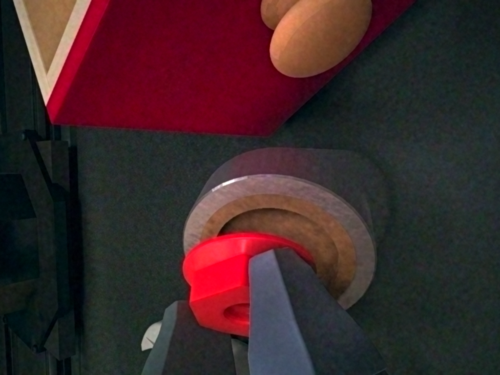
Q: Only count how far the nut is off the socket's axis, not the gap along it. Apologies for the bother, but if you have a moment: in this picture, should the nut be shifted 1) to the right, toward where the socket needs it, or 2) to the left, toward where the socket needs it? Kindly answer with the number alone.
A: 1

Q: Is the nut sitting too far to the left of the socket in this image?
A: Yes

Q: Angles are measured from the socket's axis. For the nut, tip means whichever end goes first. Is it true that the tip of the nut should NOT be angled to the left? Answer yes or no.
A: yes

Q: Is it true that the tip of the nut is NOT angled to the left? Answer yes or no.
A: no

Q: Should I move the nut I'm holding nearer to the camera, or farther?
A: I should move it farther.

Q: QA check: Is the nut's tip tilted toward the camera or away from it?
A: The tip is tilted 15° toward the camera.

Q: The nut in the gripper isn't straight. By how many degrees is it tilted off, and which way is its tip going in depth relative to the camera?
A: 15°, tip toward the camera

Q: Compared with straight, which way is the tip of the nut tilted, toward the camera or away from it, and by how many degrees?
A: Toward the camera, 15°
